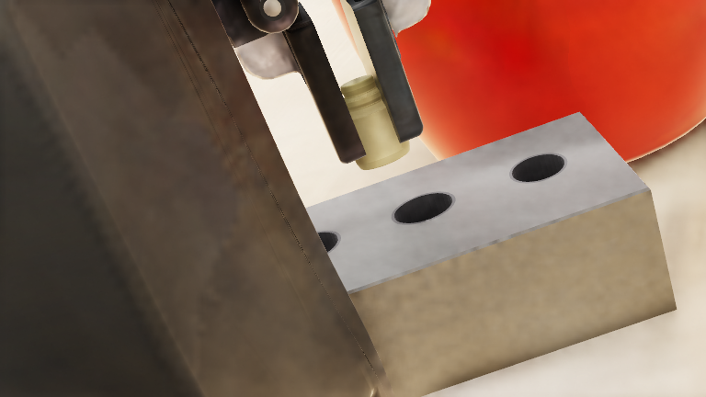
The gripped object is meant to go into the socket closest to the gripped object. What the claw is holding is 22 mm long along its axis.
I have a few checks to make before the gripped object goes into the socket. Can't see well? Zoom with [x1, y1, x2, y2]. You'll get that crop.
[280, 50, 520, 290]
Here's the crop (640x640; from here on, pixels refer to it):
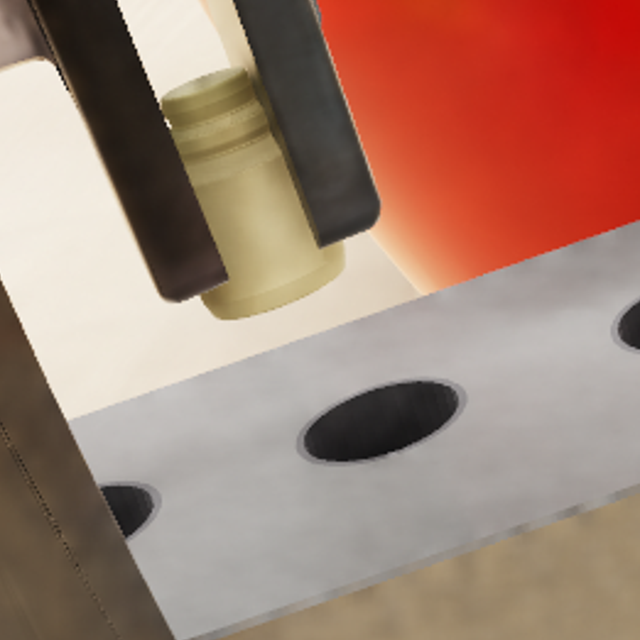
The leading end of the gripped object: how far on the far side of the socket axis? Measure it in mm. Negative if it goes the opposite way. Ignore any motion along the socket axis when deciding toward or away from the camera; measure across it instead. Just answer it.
7.5
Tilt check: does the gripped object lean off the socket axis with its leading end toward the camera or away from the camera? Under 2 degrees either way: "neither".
Toward
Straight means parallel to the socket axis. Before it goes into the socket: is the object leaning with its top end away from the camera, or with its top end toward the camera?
away
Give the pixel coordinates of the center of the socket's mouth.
(380, 420)
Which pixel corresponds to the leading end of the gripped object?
(280, 294)
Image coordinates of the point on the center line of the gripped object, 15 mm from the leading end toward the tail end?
(226, 150)
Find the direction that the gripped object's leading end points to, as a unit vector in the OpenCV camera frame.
[0.34, 0.89, 0.30]
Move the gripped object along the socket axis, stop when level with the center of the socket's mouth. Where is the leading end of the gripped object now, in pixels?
(319, 404)
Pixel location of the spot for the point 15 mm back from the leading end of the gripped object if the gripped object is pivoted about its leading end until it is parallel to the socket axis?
(231, 156)
